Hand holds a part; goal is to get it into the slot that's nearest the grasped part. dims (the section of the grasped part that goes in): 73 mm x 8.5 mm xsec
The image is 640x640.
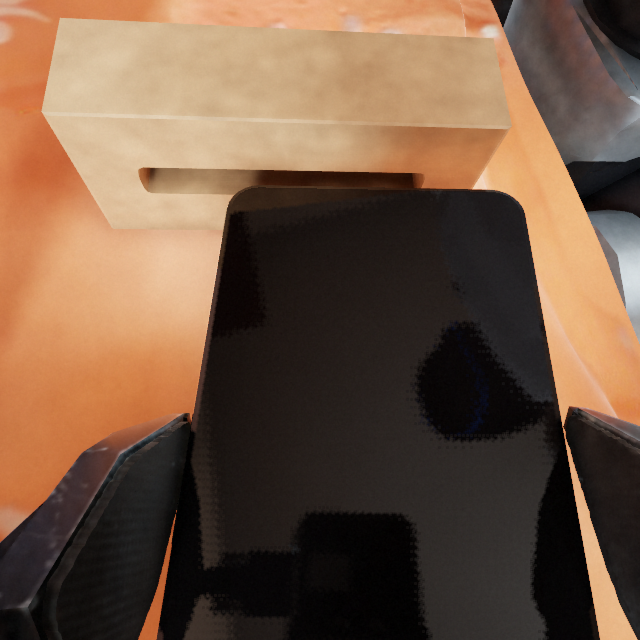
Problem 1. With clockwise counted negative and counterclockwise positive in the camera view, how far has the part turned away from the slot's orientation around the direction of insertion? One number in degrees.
+6°

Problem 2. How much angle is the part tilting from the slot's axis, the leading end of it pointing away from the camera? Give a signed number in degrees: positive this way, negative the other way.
6

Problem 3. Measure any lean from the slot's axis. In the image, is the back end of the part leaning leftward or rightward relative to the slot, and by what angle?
Leftward, 4°

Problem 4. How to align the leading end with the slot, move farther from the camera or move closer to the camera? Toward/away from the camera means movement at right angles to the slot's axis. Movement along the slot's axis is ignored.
Farther

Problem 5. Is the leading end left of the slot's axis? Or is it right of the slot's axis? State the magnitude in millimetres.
22.9 mm right

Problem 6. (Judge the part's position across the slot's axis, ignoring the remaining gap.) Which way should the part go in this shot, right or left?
It should go left.

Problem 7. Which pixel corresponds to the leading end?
[373, 195]

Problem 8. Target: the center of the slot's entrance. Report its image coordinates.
[285, 183]

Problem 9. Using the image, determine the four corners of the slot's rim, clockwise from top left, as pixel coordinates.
[134, 167], [427, 173], [416, 197], [146, 193]

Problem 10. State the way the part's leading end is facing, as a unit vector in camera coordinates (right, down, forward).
[0.05, -0.90, 0.44]

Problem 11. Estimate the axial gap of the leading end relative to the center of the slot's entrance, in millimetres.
8.1

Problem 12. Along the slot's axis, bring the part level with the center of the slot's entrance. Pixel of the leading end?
[370, 168]

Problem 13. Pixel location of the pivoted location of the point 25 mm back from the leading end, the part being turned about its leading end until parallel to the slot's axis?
[380, 284]
